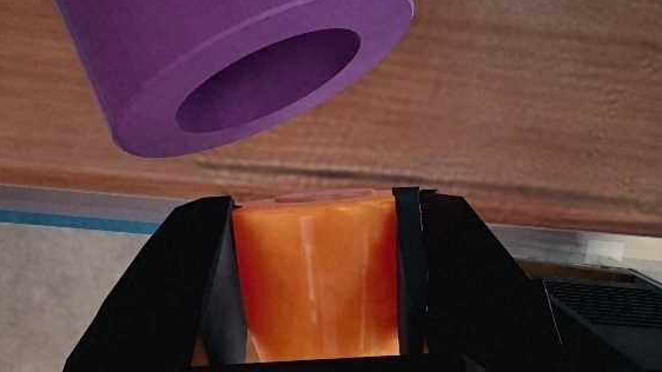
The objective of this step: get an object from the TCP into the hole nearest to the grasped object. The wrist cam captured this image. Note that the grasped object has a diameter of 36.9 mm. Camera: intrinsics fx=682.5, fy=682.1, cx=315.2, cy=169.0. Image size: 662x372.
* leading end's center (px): [319, 192]
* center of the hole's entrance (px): [269, 84]
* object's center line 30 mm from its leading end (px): [332, 357]
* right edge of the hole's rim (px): [361, 41]
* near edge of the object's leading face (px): [313, 198]
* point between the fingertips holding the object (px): [321, 238]
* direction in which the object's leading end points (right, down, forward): [-0.08, -1.00, -0.01]
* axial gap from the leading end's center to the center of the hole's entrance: 22.3 mm
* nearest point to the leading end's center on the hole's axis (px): [321, 191]
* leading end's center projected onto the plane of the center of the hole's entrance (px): [267, 85]
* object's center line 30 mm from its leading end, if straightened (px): [393, 347]
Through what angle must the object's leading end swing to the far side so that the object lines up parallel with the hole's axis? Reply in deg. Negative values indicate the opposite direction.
11
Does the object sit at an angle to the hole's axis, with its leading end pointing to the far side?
no
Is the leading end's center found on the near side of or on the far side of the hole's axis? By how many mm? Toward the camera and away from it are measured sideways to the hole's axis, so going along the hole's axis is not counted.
far side, 0.3 mm
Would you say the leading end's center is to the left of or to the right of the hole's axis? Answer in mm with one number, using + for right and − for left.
-0.4
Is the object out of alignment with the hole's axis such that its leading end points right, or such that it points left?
right
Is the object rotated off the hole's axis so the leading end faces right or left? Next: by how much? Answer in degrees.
right, 21°
